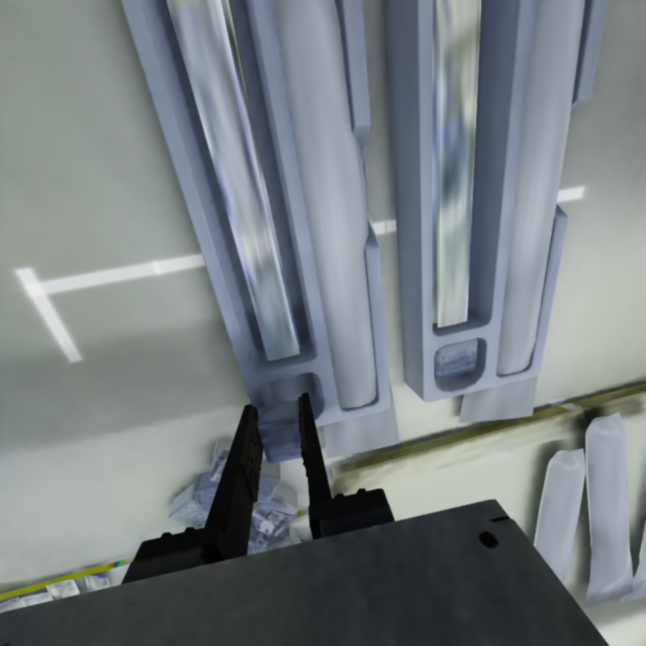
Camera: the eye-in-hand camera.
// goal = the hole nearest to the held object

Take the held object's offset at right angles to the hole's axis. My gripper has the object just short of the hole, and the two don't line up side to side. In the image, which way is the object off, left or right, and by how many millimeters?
Left, 7.0 mm

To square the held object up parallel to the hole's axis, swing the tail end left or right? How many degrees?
3° right

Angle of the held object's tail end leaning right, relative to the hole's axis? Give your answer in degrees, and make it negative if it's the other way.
-3

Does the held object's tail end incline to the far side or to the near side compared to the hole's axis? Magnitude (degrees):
1° to the near side

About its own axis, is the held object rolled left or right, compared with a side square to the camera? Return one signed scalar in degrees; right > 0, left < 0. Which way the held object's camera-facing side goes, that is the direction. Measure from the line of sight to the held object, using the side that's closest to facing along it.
-12

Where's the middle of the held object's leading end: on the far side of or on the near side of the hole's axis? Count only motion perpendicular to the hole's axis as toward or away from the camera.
Far side
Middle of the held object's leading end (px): (284,421)
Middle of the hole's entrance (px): (293,400)
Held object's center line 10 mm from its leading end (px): (284,433)
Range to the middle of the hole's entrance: 19.3 cm
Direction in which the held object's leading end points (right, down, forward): [-0.11, -0.38, 0.92]
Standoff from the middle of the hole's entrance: 2.7 mm
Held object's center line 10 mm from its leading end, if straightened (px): (285,433)
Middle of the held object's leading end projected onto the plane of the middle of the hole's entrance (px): (284,419)
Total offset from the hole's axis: 15.8 mm
